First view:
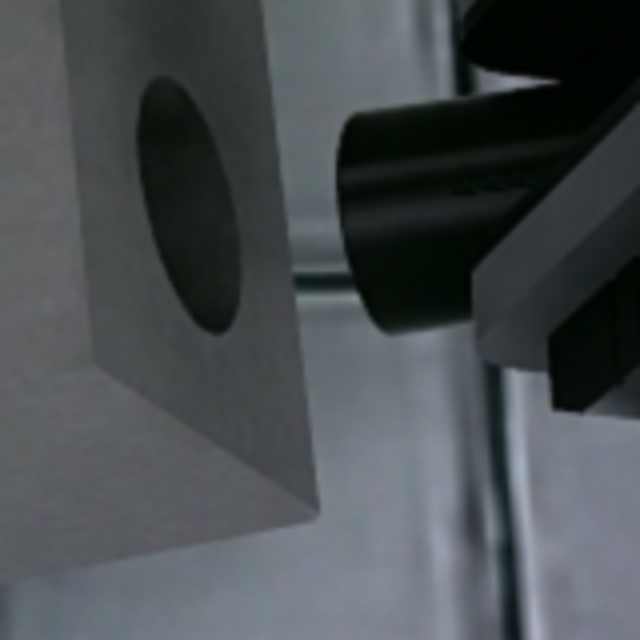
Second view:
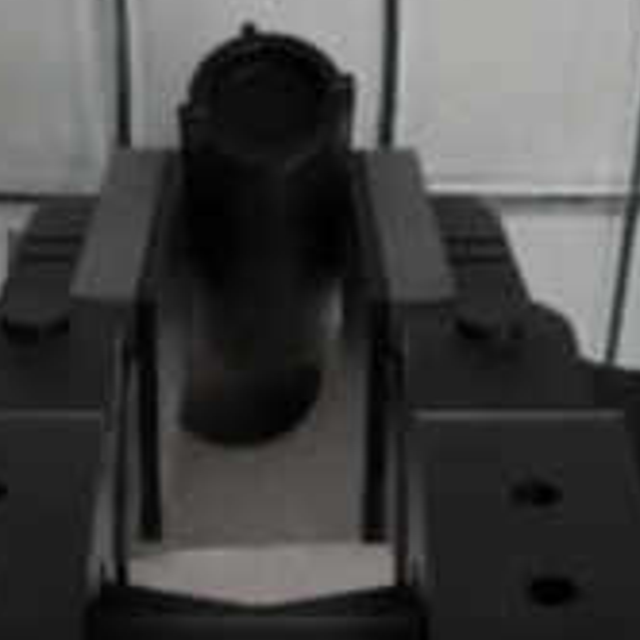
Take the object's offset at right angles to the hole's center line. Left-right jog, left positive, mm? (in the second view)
4.1 mm
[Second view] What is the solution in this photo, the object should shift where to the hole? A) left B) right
A
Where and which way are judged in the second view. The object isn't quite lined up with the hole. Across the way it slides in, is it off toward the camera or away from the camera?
away
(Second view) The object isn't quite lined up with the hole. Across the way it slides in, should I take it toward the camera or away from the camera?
toward
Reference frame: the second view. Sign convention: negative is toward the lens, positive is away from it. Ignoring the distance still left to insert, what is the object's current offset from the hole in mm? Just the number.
1.3
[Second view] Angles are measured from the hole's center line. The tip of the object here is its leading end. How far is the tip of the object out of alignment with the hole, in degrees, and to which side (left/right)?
4 degrees, left
